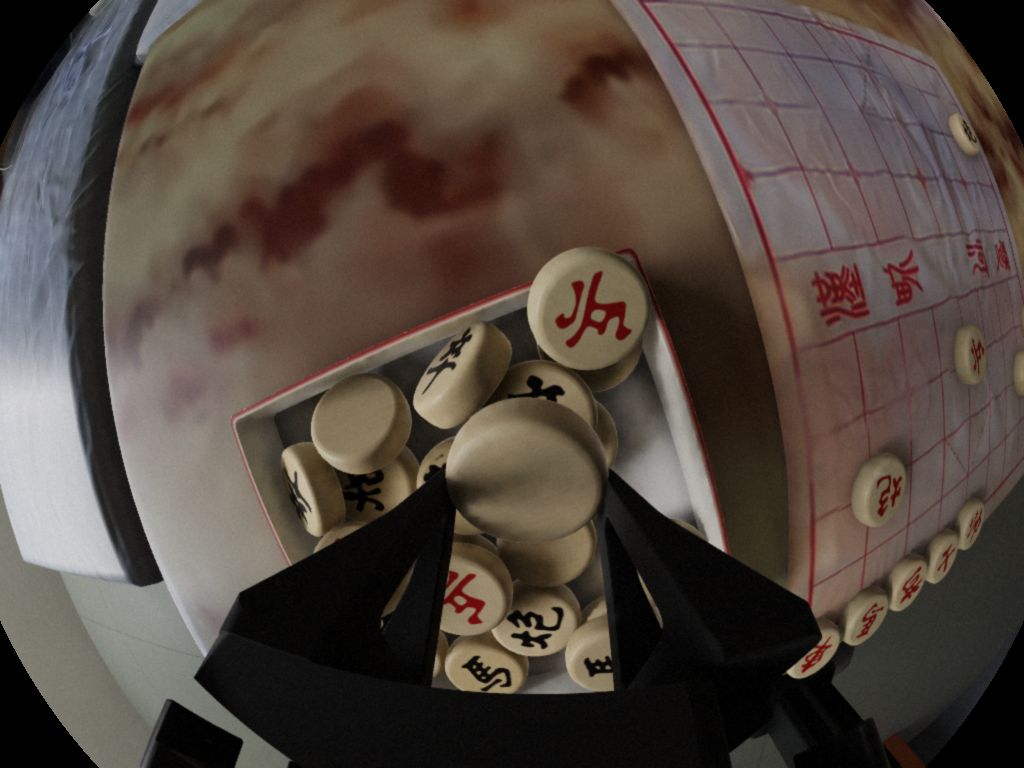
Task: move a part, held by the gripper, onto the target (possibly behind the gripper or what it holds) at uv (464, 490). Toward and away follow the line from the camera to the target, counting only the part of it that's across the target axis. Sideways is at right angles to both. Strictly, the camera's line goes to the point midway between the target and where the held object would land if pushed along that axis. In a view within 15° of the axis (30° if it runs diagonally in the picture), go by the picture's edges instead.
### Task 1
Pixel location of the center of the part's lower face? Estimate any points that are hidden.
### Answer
(528, 459)
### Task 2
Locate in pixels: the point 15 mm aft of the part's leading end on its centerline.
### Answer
(525, 491)
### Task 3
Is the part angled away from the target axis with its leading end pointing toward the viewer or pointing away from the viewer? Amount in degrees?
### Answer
toward, 23 degrees
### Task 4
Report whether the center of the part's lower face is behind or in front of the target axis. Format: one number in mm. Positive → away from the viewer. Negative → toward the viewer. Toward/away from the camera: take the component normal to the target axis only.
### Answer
-34.5
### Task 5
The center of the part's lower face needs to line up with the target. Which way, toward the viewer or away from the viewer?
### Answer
away
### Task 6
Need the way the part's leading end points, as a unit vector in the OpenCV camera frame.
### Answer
[0.09, -0.44, 0.90]
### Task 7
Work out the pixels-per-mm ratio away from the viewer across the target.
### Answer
2.1
